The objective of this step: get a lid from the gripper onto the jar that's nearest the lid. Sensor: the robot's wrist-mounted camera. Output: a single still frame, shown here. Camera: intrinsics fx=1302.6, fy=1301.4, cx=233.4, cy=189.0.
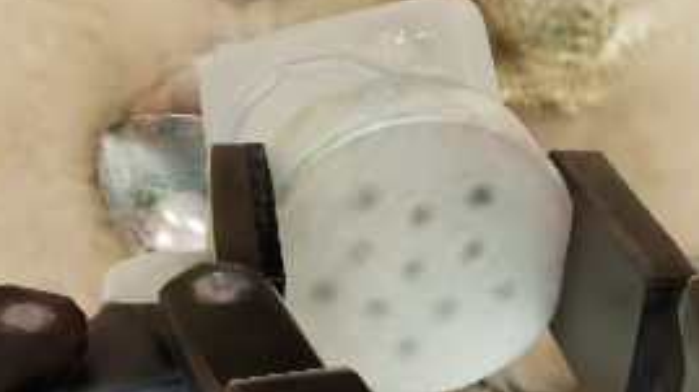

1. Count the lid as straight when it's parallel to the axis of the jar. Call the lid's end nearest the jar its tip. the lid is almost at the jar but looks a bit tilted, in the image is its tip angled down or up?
its tip is angled up.
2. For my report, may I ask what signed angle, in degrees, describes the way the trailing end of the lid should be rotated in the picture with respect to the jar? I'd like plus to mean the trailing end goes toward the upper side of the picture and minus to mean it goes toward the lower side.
+13°
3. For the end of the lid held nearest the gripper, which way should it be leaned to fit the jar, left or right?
left
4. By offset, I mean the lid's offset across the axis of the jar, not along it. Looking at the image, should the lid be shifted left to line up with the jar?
Yes
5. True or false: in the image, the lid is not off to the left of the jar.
True
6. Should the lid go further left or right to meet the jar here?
left
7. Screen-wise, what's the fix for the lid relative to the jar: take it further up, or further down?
Take it further up on the screen.
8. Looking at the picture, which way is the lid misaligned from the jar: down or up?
Down
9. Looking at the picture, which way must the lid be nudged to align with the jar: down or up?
Up
